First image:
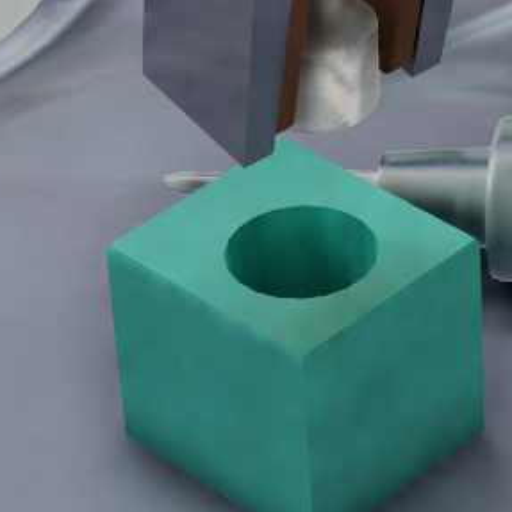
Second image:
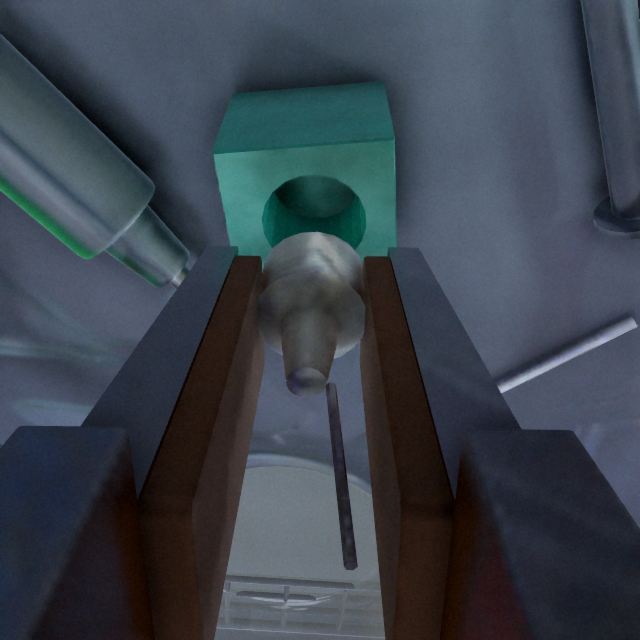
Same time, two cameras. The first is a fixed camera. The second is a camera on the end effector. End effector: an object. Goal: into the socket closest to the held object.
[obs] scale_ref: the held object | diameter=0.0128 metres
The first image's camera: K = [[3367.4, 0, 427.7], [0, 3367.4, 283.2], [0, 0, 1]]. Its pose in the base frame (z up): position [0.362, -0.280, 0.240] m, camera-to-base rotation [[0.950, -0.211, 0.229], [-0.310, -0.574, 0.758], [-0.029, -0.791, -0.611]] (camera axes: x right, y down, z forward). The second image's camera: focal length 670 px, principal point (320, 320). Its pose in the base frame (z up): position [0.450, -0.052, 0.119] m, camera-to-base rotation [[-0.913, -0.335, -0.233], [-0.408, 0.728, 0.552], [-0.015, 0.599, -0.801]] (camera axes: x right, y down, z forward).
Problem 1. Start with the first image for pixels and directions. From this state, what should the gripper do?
Shift the object 2.4 mm left and 3.8 mm to the far side. Then slide it straight in.
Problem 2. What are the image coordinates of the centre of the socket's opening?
(301, 251)
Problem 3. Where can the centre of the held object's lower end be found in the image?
(314, 96)
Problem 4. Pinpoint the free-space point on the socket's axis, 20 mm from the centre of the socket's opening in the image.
(291, 94)
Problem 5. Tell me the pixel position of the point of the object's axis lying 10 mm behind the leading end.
(311, 12)
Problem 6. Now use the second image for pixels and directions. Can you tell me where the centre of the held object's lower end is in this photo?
(313, 277)
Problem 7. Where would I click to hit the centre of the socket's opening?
(314, 223)
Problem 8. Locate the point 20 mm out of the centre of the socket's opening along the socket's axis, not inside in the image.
(310, 296)
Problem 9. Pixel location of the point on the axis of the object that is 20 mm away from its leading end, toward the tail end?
(306, 384)
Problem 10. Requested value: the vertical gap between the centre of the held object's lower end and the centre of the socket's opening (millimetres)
22.2 mm
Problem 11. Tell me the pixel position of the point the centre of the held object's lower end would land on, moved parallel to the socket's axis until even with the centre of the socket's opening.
(317, 197)
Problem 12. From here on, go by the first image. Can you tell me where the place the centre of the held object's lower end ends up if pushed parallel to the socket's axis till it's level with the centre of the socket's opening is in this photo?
(325, 271)
